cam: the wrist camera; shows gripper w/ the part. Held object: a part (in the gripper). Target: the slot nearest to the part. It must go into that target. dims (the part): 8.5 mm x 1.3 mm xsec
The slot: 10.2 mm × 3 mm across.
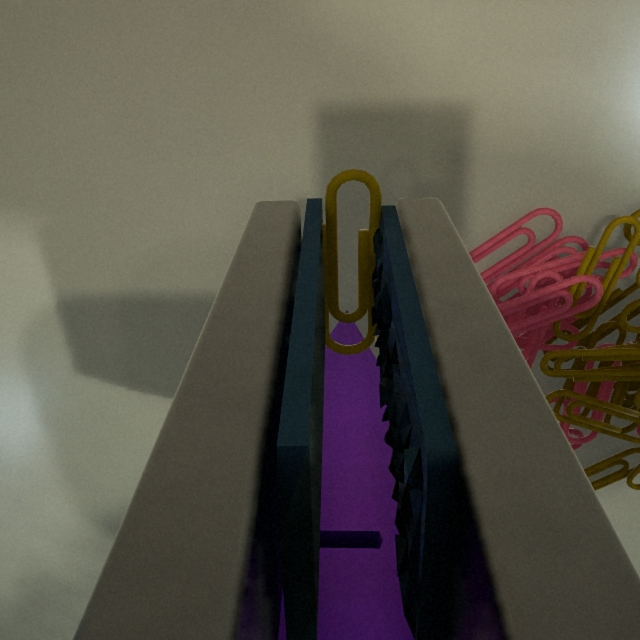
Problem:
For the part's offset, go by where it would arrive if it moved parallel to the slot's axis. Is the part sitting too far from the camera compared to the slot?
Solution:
Yes
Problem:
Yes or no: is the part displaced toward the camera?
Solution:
No
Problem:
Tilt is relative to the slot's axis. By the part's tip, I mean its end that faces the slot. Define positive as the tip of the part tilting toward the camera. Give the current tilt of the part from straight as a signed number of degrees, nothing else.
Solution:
-3
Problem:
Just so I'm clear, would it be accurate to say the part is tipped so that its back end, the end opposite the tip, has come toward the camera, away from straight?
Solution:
Yes
